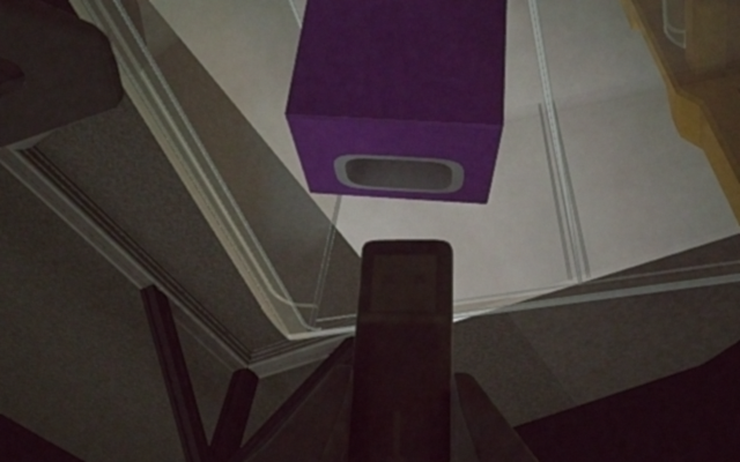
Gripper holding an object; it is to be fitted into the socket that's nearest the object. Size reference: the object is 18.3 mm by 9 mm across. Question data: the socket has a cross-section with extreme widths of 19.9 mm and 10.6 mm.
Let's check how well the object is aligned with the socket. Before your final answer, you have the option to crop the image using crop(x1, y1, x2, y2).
crop(160, 32, 590, 462)
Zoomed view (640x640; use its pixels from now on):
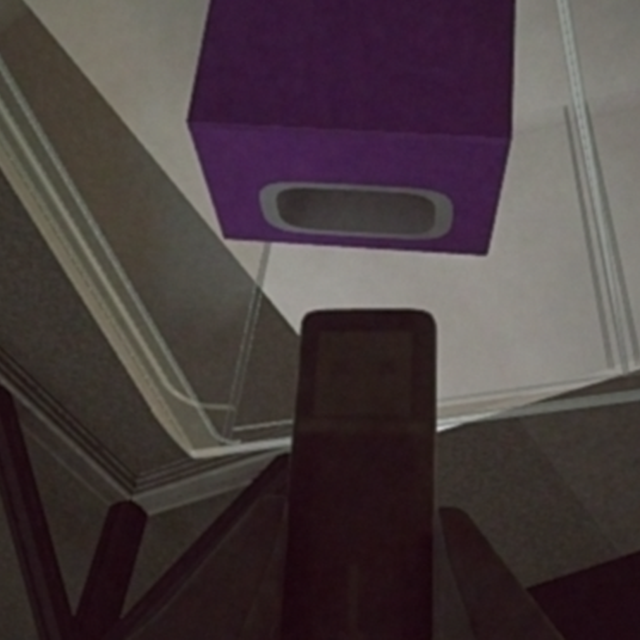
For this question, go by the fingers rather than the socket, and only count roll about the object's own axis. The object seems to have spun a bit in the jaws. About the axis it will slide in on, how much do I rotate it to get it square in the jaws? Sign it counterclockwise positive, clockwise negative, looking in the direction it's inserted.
-6°
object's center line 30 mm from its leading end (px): (359, 540)
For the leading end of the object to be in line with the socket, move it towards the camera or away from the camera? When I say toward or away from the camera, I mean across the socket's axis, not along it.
towards
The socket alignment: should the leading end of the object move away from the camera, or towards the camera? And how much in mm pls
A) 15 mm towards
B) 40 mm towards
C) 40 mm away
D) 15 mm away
A
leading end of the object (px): (369, 319)
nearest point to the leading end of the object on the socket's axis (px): (349, 268)
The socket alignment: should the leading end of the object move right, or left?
left
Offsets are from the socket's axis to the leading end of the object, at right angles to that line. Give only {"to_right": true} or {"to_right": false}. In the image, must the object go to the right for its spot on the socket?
{"to_right": false}
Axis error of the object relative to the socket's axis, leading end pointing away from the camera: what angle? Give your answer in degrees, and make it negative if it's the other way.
4
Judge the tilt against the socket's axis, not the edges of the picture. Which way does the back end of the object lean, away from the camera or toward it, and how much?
Toward the camera, 4 degrees.
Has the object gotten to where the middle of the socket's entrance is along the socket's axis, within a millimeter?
no
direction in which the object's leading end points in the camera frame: [0.07, -0.88, 0.47]
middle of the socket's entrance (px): (355, 211)
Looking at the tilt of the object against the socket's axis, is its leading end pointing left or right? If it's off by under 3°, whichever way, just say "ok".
ok
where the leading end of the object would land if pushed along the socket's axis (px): (374, 267)
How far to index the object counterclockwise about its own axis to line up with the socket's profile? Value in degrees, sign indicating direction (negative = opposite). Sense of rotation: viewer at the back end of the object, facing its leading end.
-4
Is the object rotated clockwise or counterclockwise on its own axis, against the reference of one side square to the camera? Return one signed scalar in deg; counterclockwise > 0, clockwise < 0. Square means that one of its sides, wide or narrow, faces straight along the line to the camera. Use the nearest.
6
